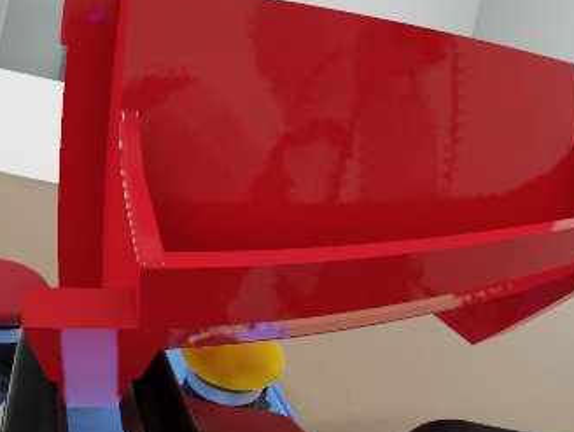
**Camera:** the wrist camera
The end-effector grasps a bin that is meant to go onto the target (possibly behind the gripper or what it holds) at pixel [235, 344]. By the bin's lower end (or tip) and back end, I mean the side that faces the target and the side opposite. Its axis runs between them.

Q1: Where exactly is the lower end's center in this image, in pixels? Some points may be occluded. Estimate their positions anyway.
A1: (232, 250)
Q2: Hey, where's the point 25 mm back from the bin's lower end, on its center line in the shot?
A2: (241, 180)
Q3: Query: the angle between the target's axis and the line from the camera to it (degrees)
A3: 55
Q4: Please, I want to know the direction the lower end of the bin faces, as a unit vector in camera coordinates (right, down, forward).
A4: [-0.13, 0.98, 0.13]
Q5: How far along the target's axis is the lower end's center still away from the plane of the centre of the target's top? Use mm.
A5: 37 mm
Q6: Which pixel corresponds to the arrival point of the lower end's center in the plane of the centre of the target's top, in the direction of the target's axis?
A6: (208, 337)
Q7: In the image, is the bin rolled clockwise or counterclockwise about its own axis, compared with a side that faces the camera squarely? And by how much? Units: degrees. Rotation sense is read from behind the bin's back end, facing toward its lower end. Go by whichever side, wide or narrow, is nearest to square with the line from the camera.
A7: 20° counterclockwise
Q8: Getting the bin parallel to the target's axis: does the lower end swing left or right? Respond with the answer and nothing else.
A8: left
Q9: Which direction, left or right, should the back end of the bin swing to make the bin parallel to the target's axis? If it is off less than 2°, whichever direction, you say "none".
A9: right
